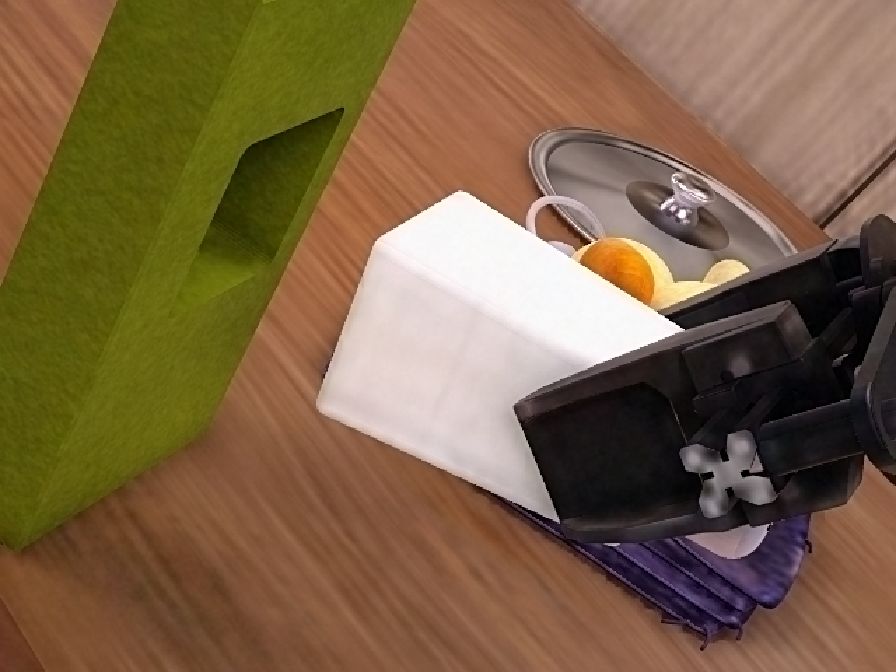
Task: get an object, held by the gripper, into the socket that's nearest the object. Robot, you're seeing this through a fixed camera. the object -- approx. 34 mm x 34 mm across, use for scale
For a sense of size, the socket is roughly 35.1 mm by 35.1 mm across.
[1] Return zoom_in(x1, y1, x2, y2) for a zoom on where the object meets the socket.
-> zoom_in(80, 50, 610, 580)
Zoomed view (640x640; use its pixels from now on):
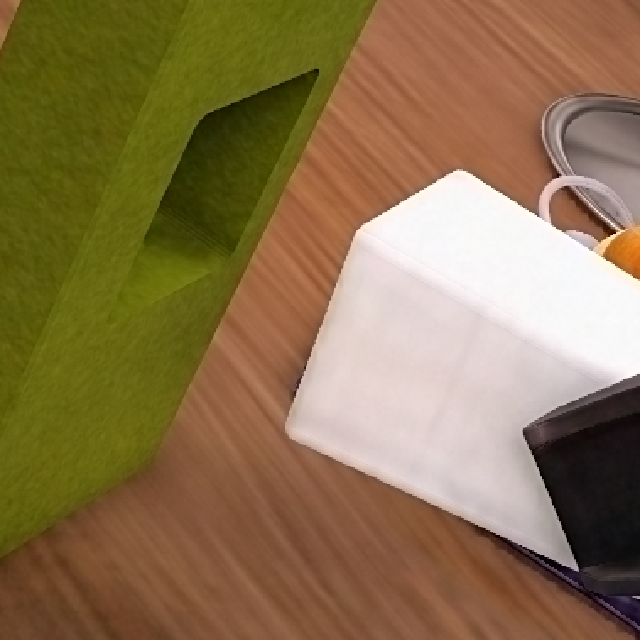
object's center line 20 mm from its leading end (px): (492, 364)

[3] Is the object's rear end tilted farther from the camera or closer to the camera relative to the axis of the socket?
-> closer

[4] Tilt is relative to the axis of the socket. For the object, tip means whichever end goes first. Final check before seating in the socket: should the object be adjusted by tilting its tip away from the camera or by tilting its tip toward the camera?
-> It should be adjusted by tilting its tip 2° toward the camera.

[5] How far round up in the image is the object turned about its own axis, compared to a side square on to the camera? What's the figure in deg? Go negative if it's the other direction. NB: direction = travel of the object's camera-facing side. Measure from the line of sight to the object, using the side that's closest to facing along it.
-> -27
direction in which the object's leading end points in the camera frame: [-0.85, -0.46, 0.24]
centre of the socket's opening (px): (215, 194)

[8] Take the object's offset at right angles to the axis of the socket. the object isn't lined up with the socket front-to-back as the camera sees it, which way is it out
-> back, away from the camera

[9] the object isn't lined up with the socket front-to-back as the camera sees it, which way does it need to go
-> forward, toward the camera
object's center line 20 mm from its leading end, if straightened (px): (485, 377)

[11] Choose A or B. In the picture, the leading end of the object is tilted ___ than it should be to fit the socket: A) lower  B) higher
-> A

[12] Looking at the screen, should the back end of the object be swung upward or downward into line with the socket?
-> downward
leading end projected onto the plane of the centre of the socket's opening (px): (229, 199)
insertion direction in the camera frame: [-0.81, -0.56, 0.20]
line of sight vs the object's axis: 74°
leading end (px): (369, 296)

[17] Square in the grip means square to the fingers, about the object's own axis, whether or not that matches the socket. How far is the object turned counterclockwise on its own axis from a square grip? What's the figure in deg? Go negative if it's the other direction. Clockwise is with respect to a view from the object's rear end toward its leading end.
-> +2
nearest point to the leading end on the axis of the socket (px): (357, 293)
